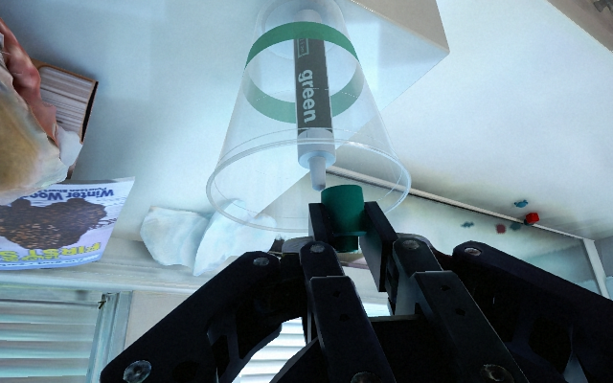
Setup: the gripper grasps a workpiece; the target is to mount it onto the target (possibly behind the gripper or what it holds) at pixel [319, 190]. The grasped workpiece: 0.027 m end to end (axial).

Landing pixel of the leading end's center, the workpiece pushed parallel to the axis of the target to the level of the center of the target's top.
(340, 186)
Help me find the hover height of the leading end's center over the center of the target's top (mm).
1.5 mm
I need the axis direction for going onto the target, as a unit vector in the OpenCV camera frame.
[-0.04, -0.89, 0.45]
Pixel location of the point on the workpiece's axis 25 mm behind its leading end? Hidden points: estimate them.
(345, 246)
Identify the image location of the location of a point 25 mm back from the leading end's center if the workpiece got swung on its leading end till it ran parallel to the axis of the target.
(346, 243)
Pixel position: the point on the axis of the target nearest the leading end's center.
(319, 193)
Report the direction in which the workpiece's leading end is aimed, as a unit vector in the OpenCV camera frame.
[-0.05, -0.96, 0.27]
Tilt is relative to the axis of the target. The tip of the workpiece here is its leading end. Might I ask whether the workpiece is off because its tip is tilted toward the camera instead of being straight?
Yes
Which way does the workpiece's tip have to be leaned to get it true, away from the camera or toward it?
Away
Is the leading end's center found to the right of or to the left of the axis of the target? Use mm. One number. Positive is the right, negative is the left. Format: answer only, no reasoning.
9.8
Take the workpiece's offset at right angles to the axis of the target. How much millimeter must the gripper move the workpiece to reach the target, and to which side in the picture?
9.8 mm to the left
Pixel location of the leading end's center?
(341, 189)
